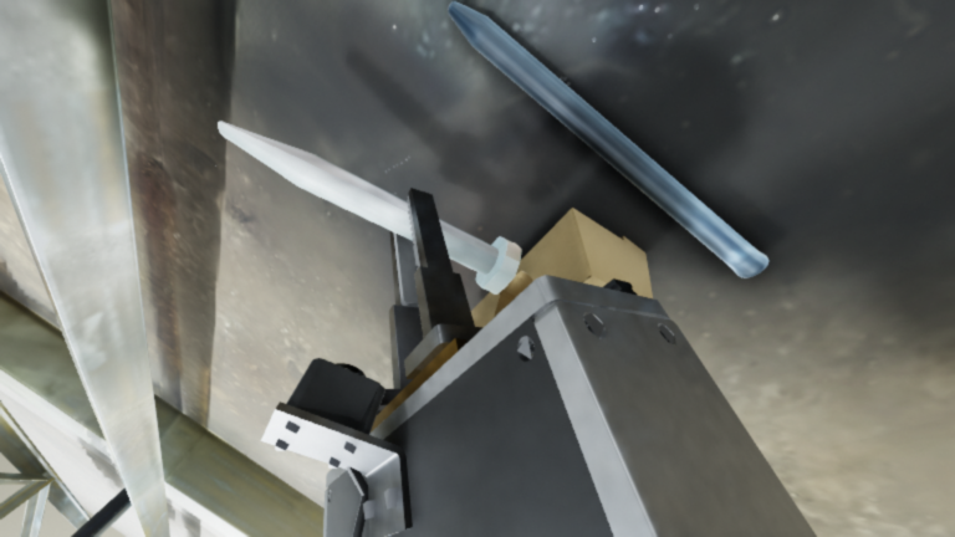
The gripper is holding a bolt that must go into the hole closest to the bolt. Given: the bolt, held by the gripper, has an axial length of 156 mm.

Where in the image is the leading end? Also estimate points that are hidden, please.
(507, 269)
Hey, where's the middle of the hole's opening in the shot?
(512, 300)
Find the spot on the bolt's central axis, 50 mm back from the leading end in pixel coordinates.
(432, 233)
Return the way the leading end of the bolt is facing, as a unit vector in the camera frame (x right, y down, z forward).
[0.85, 0.41, 0.33]
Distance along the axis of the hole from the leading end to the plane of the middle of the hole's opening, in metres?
0.0123 m
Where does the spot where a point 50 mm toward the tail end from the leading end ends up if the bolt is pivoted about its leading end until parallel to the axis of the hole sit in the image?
(433, 231)
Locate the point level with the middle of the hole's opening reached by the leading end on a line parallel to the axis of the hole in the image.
(523, 278)
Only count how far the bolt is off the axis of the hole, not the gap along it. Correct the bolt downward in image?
Yes
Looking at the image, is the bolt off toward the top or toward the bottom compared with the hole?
It's off toward the top of the image.
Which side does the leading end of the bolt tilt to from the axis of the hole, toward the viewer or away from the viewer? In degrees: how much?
away, 1 deg
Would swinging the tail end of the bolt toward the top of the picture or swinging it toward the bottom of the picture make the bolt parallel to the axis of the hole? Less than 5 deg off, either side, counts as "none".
none
